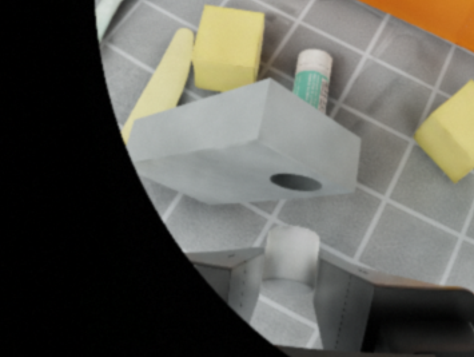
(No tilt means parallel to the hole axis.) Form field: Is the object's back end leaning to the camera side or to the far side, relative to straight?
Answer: The back end leans 13° to the camera side.
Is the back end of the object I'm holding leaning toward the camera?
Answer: Yes.
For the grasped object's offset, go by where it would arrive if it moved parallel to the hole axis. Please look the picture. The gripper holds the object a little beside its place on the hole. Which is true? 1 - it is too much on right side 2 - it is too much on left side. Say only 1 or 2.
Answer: 1
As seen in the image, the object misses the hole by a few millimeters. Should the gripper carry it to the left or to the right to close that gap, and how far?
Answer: To the left, 3 mm
